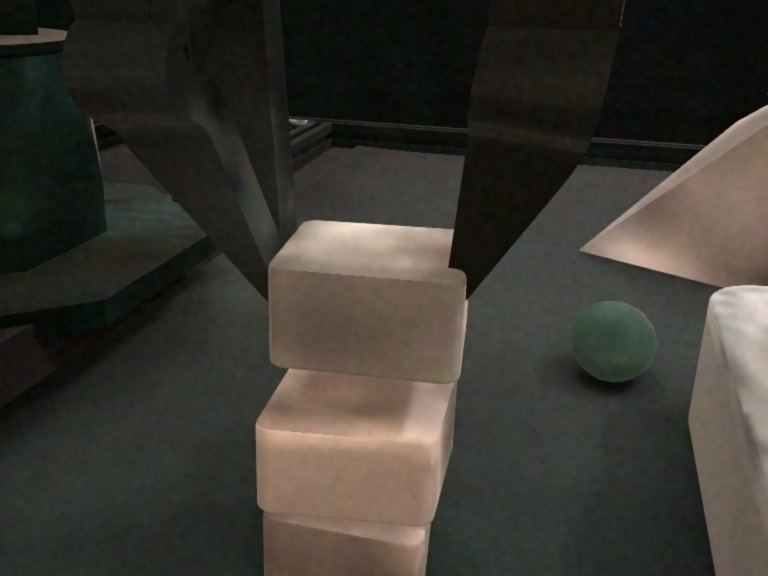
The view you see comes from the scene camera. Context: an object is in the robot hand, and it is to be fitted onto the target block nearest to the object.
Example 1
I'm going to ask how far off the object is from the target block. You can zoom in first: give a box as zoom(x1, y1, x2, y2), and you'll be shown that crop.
zoom(170, 160, 520, 510)
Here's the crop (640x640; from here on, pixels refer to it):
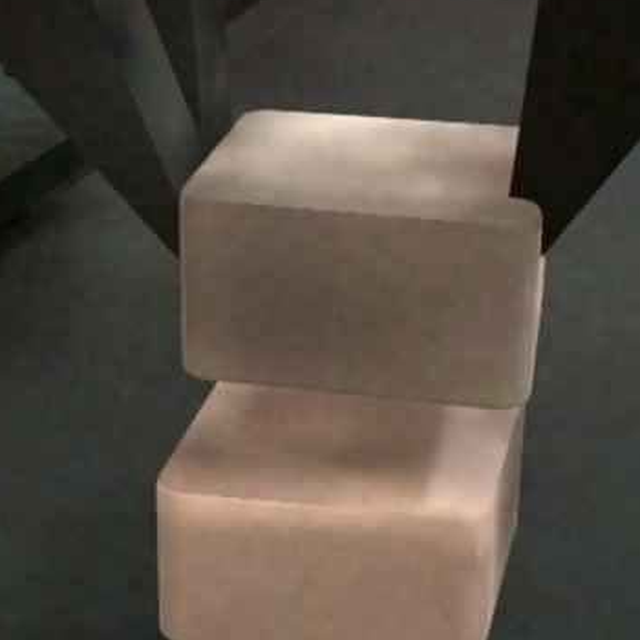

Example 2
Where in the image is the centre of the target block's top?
(353, 424)

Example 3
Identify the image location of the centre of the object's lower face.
(369, 332)

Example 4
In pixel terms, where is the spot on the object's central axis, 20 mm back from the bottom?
(374, 172)

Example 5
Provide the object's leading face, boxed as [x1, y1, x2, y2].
[163, 266, 543, 416]

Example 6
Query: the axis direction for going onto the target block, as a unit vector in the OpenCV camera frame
[-0.03, 0.94, 0.34]

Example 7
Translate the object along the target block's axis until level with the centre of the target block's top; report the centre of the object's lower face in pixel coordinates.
(365, 446)

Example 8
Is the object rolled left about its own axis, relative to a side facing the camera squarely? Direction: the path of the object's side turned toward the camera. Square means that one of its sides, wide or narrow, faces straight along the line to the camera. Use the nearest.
yes

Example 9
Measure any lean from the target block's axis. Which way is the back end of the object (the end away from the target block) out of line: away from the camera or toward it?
Away from the camera

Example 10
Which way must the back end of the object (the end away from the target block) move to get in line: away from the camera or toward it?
Toward it

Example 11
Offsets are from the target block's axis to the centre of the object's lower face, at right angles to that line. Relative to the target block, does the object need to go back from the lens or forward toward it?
Back from the lens, 6.0 mm.

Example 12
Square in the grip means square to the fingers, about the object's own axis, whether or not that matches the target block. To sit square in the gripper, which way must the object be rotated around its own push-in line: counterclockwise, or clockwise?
It must be rotated clockwise, by 7 degrees.

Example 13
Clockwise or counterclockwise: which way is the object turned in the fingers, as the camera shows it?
counterclockwise

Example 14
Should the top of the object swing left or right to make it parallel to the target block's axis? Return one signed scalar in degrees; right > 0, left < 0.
0
